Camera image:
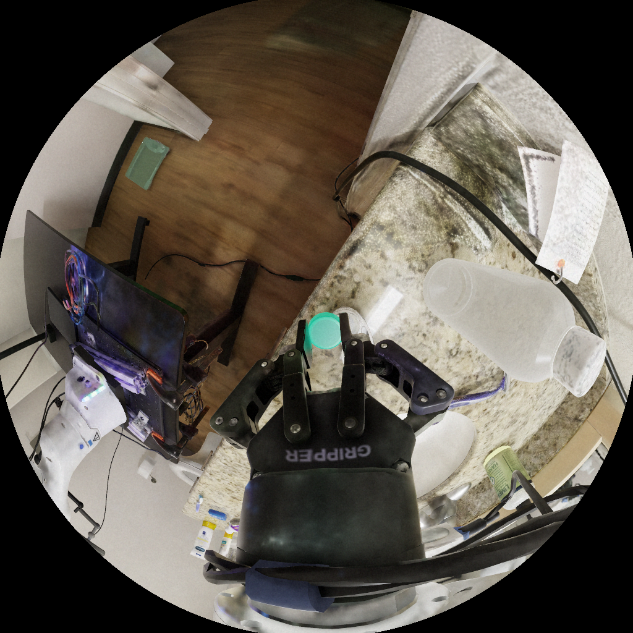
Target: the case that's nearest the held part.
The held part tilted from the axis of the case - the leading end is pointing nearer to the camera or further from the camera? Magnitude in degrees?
Nearer, 0.3°

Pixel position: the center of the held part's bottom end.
[326, 329]

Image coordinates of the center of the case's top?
[345, 326]

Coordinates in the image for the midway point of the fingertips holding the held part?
[325, 325]

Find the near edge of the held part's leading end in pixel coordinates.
[324, 312]

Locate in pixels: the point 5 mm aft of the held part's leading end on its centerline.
[325, 331]

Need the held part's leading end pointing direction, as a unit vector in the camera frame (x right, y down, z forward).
[0.06, -0.33, 0.94]

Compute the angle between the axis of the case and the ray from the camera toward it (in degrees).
21.8°

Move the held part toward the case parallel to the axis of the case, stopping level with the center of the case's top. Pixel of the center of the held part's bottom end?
[326, 327]
